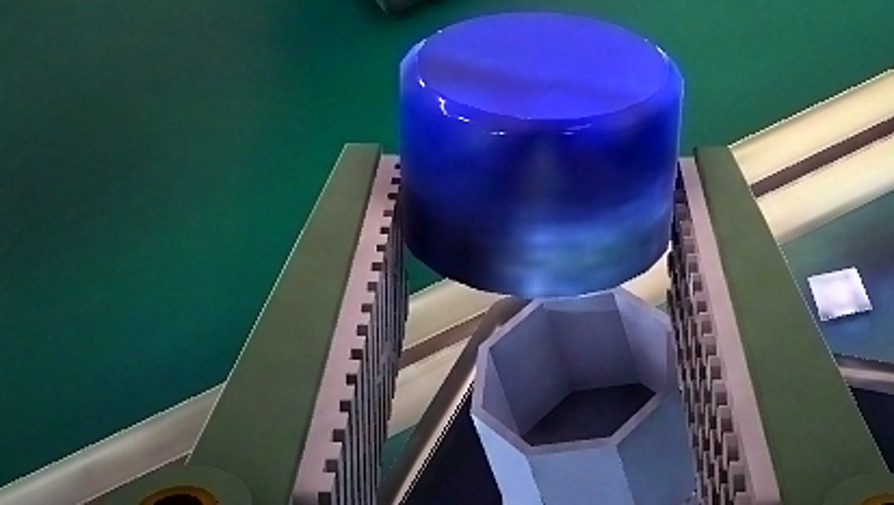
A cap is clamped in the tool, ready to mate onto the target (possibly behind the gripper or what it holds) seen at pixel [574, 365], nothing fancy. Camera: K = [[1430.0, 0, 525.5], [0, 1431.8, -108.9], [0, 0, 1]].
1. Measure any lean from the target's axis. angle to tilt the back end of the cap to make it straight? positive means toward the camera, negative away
+7°
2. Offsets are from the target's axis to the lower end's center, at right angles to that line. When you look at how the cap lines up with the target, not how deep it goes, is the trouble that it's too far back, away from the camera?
Yes
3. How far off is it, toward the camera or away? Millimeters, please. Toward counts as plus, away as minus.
-4.4 mm
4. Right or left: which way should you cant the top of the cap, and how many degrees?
Left, 18 degrees
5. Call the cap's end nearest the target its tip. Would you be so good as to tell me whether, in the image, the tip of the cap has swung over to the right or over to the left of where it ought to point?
It has swung 18° over to the left.
